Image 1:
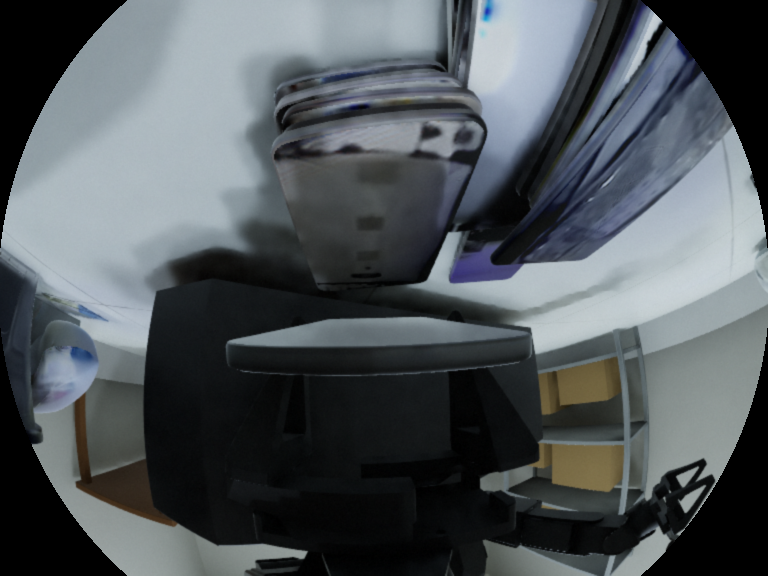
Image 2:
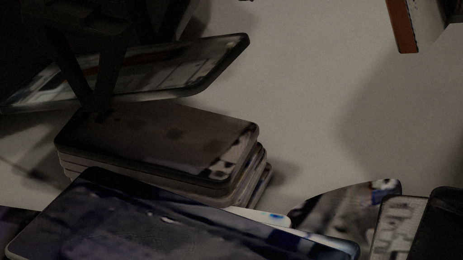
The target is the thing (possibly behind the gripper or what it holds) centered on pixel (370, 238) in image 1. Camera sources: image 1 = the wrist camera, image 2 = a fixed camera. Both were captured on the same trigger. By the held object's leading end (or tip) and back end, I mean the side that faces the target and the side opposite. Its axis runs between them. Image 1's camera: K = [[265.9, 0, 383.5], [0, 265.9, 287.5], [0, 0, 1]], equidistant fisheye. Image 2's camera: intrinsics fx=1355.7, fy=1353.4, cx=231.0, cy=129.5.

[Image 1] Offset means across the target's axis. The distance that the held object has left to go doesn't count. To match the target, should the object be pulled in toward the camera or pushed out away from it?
Pulled in
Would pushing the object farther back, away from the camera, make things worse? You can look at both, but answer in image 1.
Yes
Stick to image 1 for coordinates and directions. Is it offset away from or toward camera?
Away
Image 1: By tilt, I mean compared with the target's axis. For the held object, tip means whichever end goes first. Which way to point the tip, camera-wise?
Away from the camera.
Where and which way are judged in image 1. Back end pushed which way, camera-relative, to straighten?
Toward the camera.
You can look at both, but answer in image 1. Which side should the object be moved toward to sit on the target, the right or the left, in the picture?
left
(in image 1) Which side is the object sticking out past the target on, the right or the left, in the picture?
right
